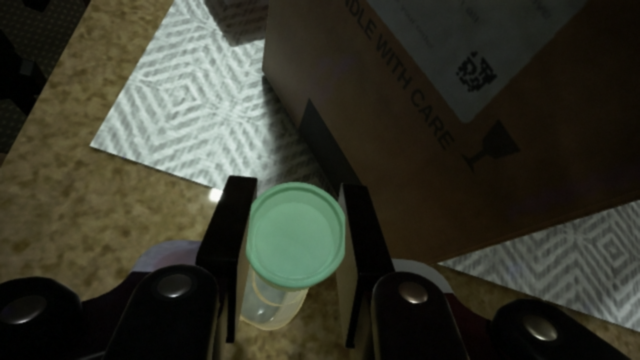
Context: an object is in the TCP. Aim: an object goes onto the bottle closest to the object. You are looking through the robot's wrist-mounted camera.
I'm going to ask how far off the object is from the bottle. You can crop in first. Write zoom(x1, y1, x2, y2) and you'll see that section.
zoom(220, 170, 370, 320)
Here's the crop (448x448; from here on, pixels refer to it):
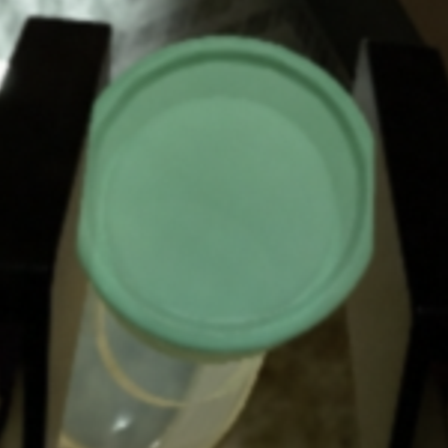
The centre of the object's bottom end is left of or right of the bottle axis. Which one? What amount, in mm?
0.8 mm left
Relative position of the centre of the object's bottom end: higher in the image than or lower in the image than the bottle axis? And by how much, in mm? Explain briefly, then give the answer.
Leading end at (214, 229), bottle at (189, 313)
Gap along the axis ≈ 21.3 mm
Pushed straight on, it lands at (184, 262)
Its miss has a component of 50.5 px up in the image
Scale that way ≈ 9.09 px/mm
Offset = 50.5 / 9.09 = 5.6 mm
So: 5.6 mm higher
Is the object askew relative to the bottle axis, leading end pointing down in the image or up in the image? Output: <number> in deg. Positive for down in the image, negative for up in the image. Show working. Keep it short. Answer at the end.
Leading end at (214, 229)
20 mm back along its center line: (227, 186)
If it were straight, that would be at (256, 184)
The difference has a component of 2.5 px down in the image
At about 12.72 px/mm, that's 2.5 / 12.72 = 0.2 mm
Its tail end leans asin(0.2 / 20) = 1° that way, so its leading end points up in the image
So: -1
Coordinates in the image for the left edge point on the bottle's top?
(102, 310)
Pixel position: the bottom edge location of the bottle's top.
(186, 404)
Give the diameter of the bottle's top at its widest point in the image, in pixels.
178
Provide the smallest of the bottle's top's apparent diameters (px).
169
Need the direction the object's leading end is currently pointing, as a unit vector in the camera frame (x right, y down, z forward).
[-0.12, 0.34, 0.93]
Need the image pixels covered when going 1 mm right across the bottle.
8.9
